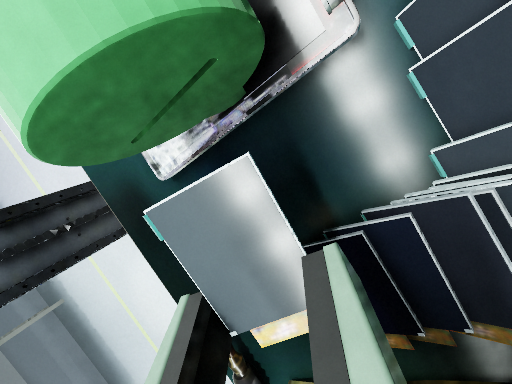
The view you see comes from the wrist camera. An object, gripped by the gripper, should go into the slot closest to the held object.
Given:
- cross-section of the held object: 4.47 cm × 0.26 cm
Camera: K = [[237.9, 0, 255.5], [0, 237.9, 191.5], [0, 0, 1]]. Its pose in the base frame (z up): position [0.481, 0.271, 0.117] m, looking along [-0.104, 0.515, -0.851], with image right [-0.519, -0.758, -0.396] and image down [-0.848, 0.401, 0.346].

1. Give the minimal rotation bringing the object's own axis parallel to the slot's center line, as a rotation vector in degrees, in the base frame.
[0, 5, 4]
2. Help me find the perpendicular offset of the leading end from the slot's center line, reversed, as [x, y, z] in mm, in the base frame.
[0.0, -6.3, -3.3]
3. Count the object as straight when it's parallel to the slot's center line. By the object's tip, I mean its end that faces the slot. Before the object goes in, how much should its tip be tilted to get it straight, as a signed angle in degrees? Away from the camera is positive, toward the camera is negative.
+6°
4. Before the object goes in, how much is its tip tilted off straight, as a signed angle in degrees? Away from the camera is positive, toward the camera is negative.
-6°
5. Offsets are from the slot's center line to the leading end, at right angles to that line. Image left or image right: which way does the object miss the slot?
Image left
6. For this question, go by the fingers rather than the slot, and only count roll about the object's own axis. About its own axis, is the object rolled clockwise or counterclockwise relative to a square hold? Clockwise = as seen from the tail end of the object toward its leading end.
clockwise
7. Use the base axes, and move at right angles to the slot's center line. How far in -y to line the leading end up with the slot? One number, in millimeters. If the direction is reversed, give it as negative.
6
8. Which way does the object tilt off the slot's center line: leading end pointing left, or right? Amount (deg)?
0°
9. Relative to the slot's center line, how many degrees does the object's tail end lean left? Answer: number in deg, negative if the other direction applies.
0
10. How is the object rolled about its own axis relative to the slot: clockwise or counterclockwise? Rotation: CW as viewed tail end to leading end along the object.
clockwise
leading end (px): [190, 184]
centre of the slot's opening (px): [167, 107]
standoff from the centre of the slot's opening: 24 mm
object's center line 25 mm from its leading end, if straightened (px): [230, 246]
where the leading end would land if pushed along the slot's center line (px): [148, 119]
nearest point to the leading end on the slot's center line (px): [208, 172]
